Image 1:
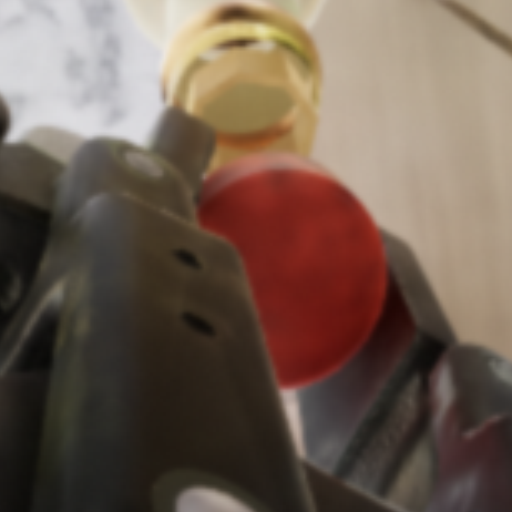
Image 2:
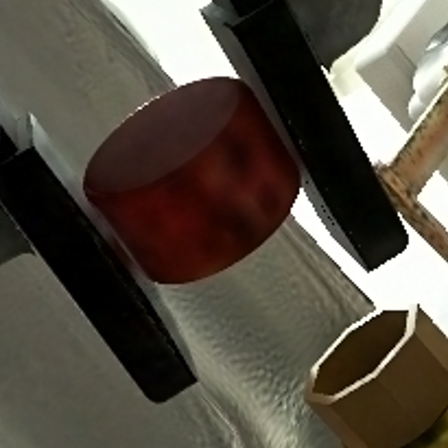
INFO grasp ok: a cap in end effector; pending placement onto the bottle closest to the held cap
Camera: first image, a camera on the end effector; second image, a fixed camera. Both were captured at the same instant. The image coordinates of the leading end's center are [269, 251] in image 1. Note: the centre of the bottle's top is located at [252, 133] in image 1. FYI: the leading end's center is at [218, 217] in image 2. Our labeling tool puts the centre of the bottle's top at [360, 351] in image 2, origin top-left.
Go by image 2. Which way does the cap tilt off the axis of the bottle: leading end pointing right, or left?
left
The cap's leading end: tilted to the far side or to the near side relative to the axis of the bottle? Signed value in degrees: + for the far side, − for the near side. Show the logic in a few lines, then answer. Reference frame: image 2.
If it were straight, the cap would be seen about 79° from end-on
It's seen about 62° from end-on
Its tail end leans 79 - 62 = 17° to the near side, so its leading end points to the far side
=> +17
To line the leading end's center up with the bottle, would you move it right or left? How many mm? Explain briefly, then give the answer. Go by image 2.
Leading end at [218, 217], bottle at [360, 351]
Gap along the axis ≈ 25.4 mm
Pushed straight on, it lands at [342, 355]
Its miss has a component of 16.1 px left
Scale that way ≈ 7.52 px/mm
Offset = 16.1 / 7.52 = 2.1 mm
=> right, 2.1 mm
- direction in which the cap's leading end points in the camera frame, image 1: [-0.17, 0.00, 0.99]
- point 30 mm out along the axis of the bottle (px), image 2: [209, 182]
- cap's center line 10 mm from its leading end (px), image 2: [177, 158]
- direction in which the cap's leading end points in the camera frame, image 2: [0.47, 0.71, 0.52]
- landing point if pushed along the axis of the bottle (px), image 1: [254, 156]
